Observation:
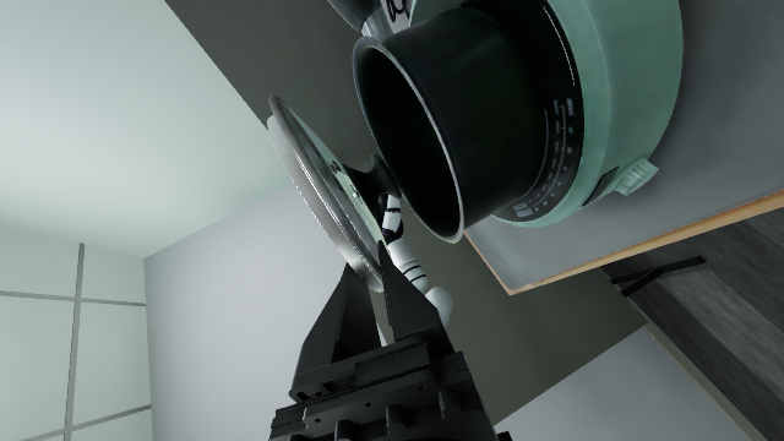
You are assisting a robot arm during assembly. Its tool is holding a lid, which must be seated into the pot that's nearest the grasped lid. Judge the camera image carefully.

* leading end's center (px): (390, 174)
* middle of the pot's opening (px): (403, 156)
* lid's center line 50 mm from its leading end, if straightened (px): (343, 199)
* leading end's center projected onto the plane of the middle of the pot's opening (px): (408, 165)
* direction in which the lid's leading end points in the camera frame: [0.85, -0.52, 0.06]
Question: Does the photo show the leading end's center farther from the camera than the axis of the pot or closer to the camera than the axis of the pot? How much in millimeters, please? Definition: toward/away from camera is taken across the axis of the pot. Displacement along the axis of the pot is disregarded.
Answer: Hard to tell from this view: probably between 9.0 mm closer and 10.0 mm farther. A closer look or another angle would help.
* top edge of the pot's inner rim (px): (358, 62)
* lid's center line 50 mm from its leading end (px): (344, 202)
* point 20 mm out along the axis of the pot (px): (385, 165)
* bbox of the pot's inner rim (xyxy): [358, 48, 459, 236]
